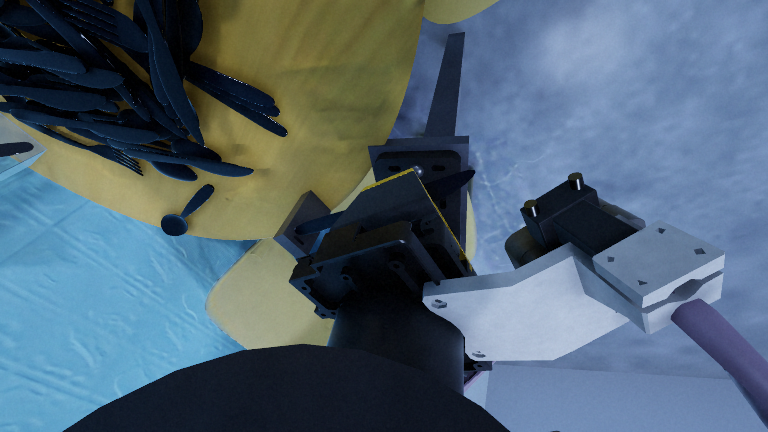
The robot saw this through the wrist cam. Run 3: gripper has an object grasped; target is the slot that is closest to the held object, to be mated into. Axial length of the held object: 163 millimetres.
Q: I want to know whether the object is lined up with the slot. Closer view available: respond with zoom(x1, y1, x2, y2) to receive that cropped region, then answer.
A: zoom(240, 180, 340, 280)
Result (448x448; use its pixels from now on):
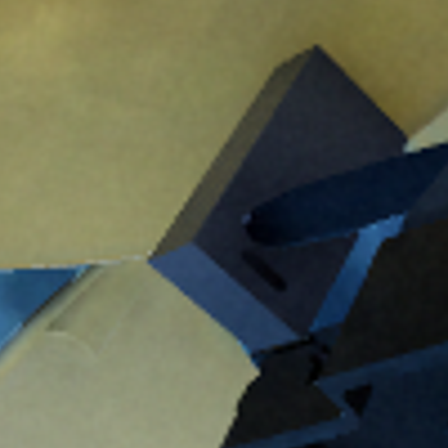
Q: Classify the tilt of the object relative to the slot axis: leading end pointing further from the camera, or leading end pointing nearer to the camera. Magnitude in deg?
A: 2 deg nearer
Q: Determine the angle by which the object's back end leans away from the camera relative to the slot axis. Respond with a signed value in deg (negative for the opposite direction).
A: 2
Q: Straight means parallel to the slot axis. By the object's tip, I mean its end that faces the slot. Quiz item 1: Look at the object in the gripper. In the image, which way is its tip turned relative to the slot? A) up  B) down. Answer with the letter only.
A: A
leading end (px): [252, 233]
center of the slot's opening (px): [264, 270]
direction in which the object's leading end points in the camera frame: [-0.84, 0.23, 0.50]
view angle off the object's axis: 44 deg
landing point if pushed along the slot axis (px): [251, 233]
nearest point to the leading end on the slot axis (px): [265, 270]
